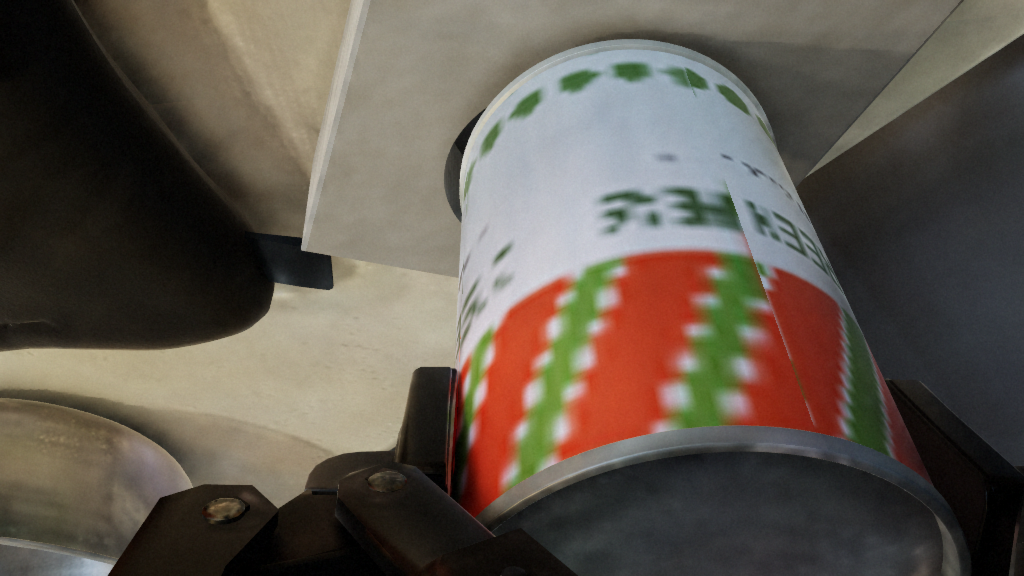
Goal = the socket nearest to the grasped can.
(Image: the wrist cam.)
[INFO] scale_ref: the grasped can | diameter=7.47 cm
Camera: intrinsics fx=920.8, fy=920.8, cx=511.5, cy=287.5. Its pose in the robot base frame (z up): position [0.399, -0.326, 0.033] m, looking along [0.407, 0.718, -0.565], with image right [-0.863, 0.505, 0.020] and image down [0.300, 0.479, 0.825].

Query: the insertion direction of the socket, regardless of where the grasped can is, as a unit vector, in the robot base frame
[0.00, 0.00, -1.00]
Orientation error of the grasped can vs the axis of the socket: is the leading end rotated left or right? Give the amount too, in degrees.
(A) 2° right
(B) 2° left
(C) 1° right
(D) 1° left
B
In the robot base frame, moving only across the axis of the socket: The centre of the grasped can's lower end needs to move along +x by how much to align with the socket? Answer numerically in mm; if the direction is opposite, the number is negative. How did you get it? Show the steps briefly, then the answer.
Move right ≈ -6.7 mm, along [-0.93, 0.37, 0.00]
Move to the far side ≈ 15.1 mm, along [0.37, 0.93, 0.00]
x: -6.7 × -0.93 + 15.1 × 0.37 = 11.8 mm
So: 11.8
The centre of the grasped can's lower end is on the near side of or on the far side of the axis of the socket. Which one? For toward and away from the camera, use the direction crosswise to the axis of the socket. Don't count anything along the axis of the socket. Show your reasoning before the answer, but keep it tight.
Leading end at x=617, y=187, socket at x=589, y=182
Gap along the axis ≈ 15.5 mm
Pushed straight in, it lands at x=611, y=139
Its miss has a component of 39.9 px to the near side
Scale that way ≈ 2.64 px/mm
Offset = 39.9 / 2.64 = 15.1 mm
So: near side
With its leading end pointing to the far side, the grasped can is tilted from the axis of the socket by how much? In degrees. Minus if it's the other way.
17
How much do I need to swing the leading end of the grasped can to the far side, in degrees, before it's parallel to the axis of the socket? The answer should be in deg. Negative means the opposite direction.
-17
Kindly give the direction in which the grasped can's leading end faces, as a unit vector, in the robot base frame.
[0.14, 0.25, -0.96]
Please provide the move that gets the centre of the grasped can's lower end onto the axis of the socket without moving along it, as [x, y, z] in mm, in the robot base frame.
[11.9, 11.5, 0.0]
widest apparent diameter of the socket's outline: 294 px
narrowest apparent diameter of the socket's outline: 192 px
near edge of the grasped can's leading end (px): x=602, y=40
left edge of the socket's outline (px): x=446, y=198
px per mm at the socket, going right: 3.8
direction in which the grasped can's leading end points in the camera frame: [-0.01, -0.63, 0.78]
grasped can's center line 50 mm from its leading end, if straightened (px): x=637, y=371
